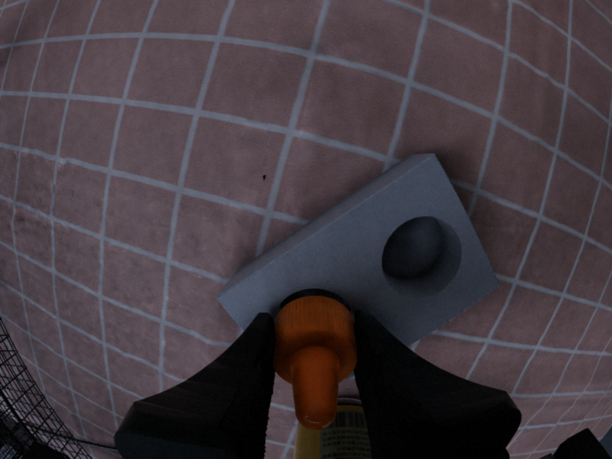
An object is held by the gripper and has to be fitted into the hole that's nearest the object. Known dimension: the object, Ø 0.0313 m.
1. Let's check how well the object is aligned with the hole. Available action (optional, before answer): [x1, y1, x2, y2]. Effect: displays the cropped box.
[200, 239, 420, 459]
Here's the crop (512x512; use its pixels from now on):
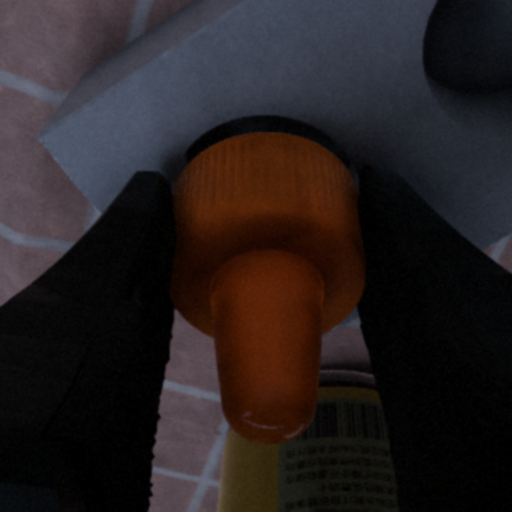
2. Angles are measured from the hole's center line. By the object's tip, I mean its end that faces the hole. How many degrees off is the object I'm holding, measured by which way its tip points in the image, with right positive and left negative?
-4°
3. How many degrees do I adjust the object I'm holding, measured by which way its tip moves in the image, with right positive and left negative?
4°
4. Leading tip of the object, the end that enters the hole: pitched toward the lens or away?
Toward the lens
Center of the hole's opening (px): (265, 201)
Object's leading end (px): (264, 207)
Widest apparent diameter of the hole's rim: 190 px
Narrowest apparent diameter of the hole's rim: 161 px
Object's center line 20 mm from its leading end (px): (268, 290)
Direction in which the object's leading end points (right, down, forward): [0.00, -0.34, 0.94]
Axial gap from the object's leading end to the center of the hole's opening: 2.3 mm
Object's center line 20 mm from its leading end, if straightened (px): (260, 277)
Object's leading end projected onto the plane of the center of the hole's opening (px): (265, 200)
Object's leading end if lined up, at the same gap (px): (265, 208)
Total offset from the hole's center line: 0.2 mm
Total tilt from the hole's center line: 8°
